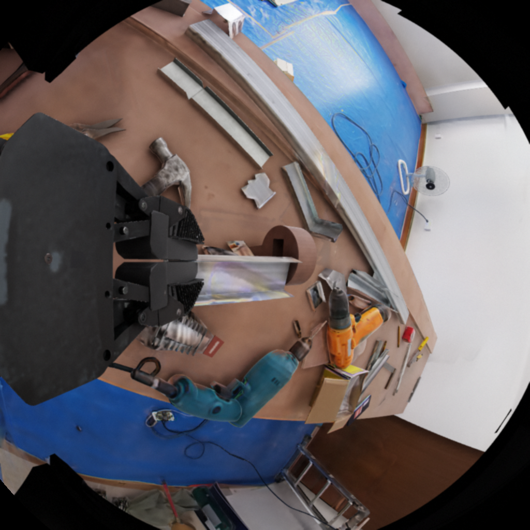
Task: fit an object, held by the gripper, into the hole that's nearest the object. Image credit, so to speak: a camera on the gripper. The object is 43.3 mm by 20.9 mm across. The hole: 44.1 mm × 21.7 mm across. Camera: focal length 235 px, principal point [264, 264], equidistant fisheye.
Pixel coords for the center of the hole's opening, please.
[277, 255]

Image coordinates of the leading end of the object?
[292, 276]

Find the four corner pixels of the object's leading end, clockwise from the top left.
[291, 256], [302, 262], [294, 296], [283, 289]

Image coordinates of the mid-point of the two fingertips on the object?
[192, 261]

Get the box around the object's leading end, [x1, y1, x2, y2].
[283, 256, 302, 296]

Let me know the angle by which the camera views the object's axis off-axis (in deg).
48°

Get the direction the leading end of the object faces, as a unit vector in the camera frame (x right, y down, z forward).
[0.81, 0.00, 0.58]

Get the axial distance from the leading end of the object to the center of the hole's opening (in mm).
2 mm

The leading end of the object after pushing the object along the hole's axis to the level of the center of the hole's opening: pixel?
[293, 276]

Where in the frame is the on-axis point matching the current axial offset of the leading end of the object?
[276, 255]

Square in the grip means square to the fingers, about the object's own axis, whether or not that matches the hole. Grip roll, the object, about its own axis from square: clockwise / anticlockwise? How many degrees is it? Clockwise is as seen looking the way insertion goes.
Clockwise, 18°

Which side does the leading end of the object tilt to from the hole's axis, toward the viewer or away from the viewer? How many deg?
0°

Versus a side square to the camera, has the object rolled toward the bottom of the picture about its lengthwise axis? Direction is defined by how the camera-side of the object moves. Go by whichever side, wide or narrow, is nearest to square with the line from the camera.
Yes

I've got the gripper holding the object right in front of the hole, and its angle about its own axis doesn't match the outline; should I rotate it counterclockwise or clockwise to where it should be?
Rotate it 12° counterclockwise.

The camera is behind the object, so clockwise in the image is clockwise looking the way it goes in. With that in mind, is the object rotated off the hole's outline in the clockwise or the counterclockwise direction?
It's rotated off in the clockwise direction.

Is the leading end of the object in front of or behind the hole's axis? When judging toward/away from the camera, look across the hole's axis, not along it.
In front

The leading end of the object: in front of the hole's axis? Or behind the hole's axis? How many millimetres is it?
In front, 32 mm
